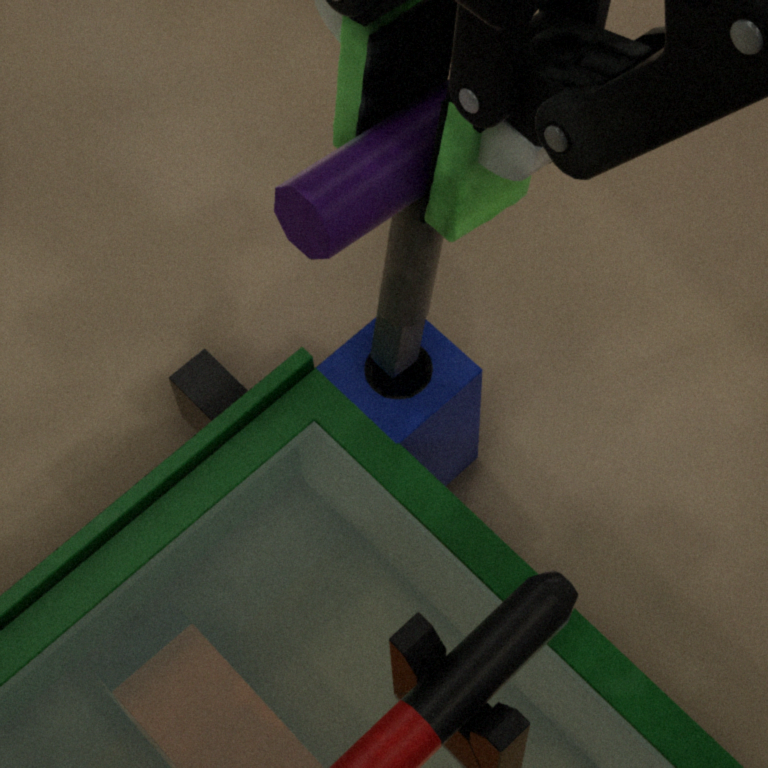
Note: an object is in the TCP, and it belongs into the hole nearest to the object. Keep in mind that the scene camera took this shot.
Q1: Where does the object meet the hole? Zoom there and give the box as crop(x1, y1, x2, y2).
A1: crop(310, 300, 460, 450)
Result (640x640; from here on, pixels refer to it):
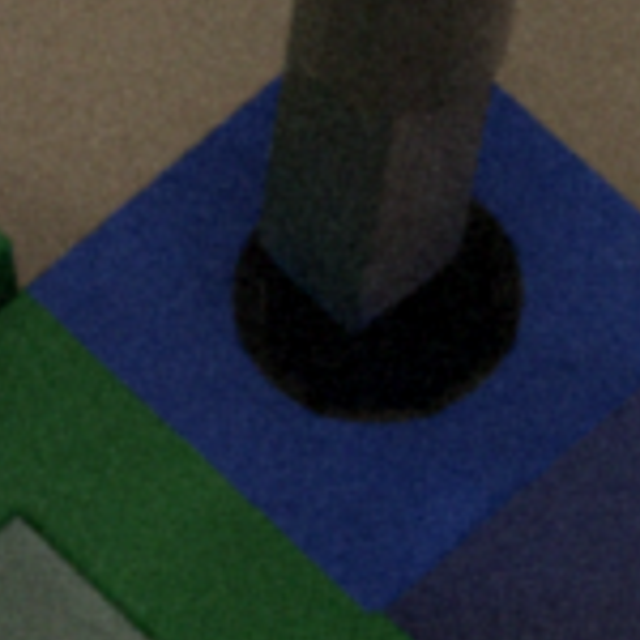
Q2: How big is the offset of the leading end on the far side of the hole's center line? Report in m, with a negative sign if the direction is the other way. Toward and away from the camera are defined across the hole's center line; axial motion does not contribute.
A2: -0.001
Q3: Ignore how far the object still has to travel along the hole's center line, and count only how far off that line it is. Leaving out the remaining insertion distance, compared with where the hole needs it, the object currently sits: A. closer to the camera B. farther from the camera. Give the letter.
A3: A
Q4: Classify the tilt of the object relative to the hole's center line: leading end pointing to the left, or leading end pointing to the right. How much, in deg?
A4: left, 7.8°
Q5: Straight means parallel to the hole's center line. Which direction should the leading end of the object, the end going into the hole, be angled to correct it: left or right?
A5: right
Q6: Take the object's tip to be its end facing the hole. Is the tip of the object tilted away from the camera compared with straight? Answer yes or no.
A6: no
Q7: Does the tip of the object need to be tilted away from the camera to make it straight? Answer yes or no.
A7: yes
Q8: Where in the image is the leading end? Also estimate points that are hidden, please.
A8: (353, 272)
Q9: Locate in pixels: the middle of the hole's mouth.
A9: (377, 294)
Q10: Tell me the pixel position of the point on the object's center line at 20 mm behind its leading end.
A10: (393, 46)
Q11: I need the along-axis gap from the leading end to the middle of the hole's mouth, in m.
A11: 0.004 m
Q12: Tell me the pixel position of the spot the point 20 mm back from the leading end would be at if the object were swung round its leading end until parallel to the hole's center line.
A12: (342, 88)
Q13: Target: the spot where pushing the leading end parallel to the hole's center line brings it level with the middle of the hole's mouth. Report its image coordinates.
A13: (355, 310)
